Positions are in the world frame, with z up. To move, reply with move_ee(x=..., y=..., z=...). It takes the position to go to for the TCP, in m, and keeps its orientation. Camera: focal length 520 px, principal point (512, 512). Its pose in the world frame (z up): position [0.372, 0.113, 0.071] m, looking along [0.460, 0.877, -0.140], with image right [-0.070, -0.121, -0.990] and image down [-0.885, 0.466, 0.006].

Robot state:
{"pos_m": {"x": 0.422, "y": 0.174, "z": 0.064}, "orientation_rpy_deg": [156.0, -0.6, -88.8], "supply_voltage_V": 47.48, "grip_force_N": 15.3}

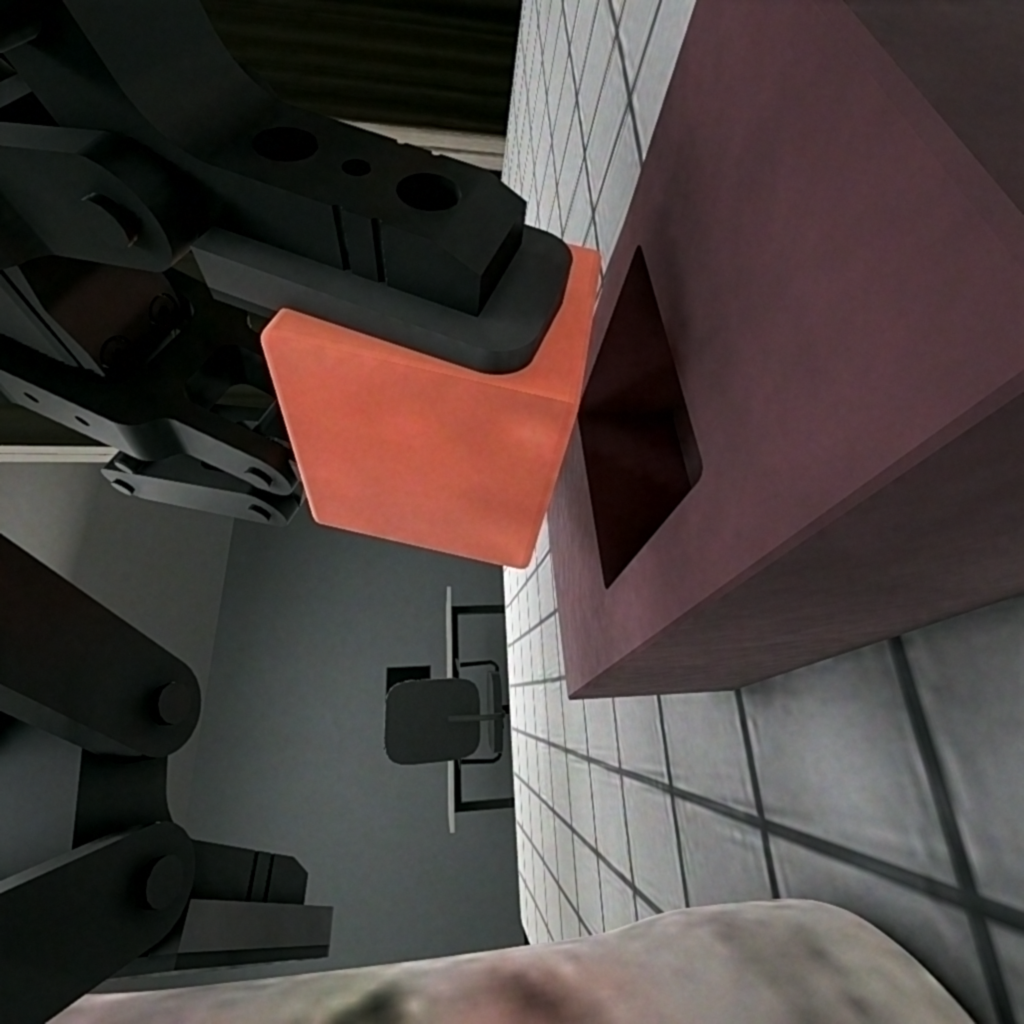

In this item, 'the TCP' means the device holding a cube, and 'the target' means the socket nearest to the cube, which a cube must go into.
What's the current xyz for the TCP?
{"x": 0.422, "y": 0.174, "z": 0.064}
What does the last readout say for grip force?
15.3 N
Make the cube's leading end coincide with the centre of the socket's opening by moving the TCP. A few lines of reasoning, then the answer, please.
Now at {"x": 0.422, "y": 0.174, "z": 0.064}
Move by {"x": -0.001, "y": 0.003, "z": -0.010}
x: 0.422 - 0.001 = 0.421
y: 0.174 + 0.003 = 0.177
z: 0.064 - 0.010 = 0.054
So: move_ee(x=0.421, y=0.177, z=0.054)
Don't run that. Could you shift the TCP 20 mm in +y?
move_ee(x=0.422, y=0.194, z=0.064)
